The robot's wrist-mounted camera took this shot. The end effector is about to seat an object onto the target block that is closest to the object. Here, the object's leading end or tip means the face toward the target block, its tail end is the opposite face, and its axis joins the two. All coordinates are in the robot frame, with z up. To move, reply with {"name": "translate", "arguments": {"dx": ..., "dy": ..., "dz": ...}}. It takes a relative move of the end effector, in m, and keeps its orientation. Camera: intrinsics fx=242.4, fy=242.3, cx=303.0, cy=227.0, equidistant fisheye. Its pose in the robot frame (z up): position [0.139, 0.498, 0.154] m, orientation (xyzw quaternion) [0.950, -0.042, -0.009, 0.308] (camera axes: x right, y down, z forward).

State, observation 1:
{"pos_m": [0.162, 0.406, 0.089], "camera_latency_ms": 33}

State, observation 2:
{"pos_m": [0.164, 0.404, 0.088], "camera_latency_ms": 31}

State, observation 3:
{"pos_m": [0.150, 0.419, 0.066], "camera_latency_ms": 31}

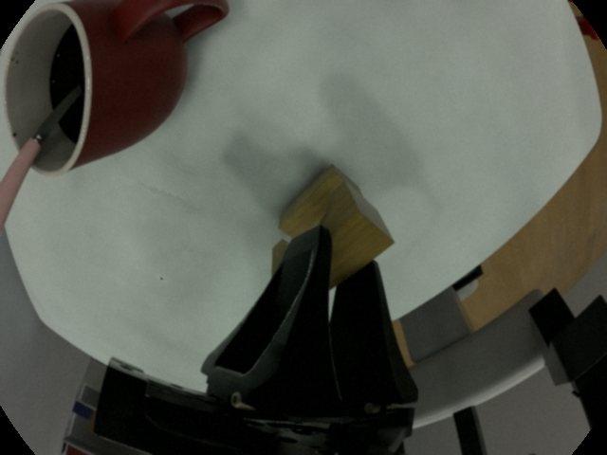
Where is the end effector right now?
[0.150, 0.419, 0.066]

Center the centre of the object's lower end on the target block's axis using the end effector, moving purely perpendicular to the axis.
{"name": "translate", "arguments": {"dx": -0.001, "dy": -0.008, "dz": 0.000}}
